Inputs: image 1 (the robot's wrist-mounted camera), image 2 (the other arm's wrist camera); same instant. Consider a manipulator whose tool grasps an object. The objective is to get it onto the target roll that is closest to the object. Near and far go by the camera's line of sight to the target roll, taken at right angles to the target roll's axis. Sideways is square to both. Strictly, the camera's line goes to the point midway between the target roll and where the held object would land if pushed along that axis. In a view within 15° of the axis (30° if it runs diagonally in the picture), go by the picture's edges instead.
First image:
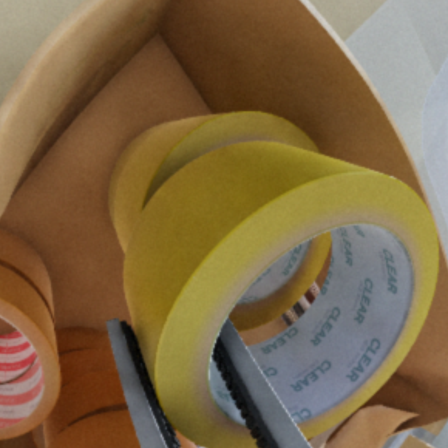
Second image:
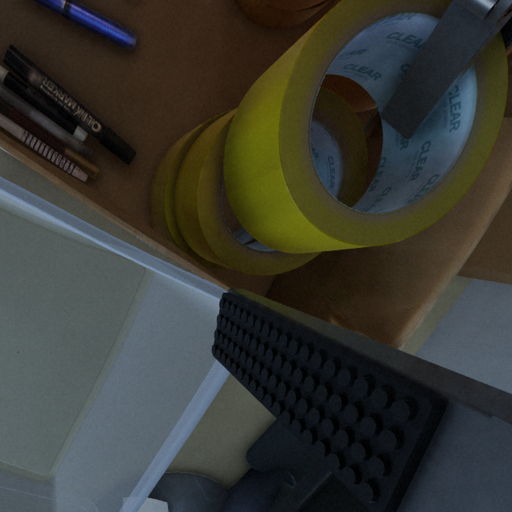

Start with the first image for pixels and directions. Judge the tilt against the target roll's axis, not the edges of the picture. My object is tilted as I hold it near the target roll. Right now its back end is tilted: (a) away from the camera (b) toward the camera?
b
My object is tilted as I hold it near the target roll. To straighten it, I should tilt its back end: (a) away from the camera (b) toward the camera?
a
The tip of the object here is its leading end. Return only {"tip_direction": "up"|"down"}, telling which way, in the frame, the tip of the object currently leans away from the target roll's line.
{"tip_direction": "up"}
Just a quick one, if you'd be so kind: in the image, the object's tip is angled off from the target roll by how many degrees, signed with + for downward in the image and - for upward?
-9.1°
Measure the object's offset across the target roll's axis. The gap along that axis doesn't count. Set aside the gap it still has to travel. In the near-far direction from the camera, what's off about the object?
It's too near the camera.
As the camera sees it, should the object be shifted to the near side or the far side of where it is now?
the far side
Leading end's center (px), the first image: [250, 267]
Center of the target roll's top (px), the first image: [252, 228]
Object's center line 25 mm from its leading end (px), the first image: [276, 293]
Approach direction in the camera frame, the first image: [-0.52, -0.12, 0.85]
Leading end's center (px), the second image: [311, 157]
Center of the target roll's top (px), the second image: [281, 188]
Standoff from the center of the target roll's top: 18.5 mm
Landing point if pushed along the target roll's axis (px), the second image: [295, 160]
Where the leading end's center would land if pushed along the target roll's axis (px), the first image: [231, 256]
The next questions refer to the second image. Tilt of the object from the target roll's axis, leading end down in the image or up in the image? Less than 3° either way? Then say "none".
Down
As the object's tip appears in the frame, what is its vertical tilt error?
Tip tilted down
